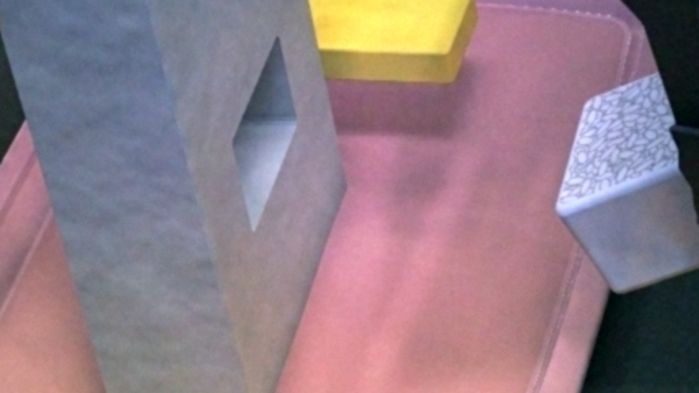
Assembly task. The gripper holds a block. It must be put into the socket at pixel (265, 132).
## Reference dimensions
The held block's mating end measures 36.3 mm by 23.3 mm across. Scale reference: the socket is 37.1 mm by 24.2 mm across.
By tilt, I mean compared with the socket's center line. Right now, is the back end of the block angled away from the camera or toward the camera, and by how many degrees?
Toward the camera, 15 degrees
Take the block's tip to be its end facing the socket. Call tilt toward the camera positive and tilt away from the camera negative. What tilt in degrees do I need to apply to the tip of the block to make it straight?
+15°
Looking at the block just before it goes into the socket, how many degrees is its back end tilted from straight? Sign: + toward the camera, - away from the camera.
+15°
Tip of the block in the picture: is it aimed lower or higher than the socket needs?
lower
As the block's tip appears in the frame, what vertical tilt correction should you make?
Tip tilted up
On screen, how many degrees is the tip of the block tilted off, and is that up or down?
20°, down
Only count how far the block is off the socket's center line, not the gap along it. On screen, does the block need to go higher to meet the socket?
Yes
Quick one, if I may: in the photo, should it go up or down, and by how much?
Up, 11.8 mm
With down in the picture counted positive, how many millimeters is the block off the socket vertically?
11.8 mm
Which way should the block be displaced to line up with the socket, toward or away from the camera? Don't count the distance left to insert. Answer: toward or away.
away
